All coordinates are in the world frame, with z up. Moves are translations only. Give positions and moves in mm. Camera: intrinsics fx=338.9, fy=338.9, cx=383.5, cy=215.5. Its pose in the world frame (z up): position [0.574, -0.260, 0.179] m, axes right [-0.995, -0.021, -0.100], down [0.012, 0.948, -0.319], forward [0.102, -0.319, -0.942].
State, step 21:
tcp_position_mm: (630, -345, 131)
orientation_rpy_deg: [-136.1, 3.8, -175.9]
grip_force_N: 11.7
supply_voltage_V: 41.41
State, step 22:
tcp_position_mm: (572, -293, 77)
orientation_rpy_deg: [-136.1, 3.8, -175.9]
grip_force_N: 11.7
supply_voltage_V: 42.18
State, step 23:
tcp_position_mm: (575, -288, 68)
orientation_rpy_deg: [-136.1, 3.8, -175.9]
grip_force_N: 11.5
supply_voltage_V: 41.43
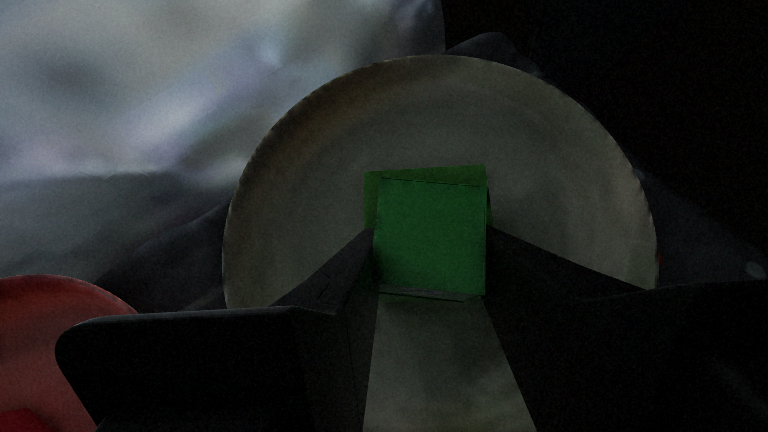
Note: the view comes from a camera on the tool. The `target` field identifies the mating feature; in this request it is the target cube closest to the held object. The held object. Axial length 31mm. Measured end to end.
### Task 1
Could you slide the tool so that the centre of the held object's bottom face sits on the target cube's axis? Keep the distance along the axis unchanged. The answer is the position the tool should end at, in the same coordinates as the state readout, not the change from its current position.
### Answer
(573, -300, 68)
